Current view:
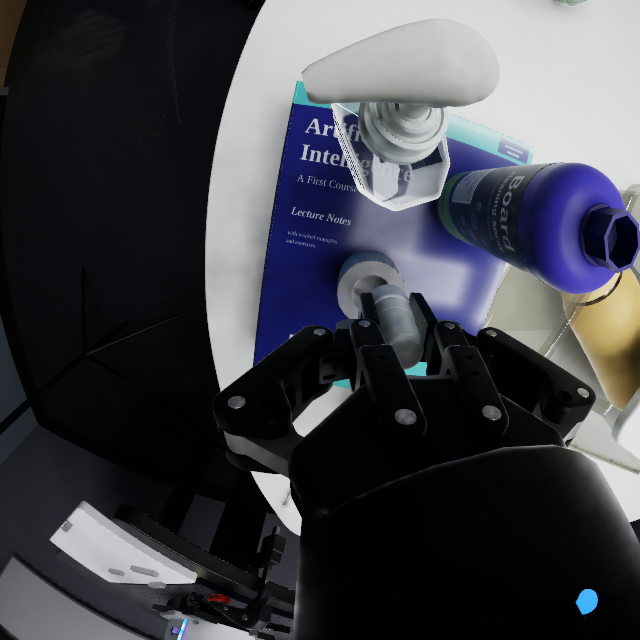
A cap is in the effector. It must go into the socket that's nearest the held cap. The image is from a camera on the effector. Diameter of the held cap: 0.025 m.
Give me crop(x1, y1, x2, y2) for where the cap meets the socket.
crop(280, 230, 410, 360)
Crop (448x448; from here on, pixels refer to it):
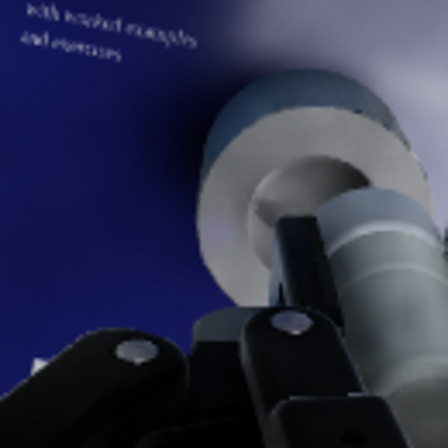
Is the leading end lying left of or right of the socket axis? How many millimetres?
right, 7.6 mm
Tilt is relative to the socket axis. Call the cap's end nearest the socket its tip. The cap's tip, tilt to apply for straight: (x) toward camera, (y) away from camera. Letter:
y
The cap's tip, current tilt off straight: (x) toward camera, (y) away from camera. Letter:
x
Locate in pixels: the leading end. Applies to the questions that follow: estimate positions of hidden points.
[368, 256]
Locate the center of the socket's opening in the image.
[315, 222]
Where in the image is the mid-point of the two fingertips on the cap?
[375, 269]
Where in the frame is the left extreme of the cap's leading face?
[295, 274]
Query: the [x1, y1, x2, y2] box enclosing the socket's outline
[246, 155, 384, 286]
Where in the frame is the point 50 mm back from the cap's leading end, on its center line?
[425, 423]
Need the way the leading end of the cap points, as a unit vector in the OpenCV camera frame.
[0.04, -0.46, 0.88]
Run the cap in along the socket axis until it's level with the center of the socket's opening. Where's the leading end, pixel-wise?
[354, 209]
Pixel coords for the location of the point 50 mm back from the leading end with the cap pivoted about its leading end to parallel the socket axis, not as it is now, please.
[408, 400]
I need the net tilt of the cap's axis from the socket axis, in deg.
5 degrees
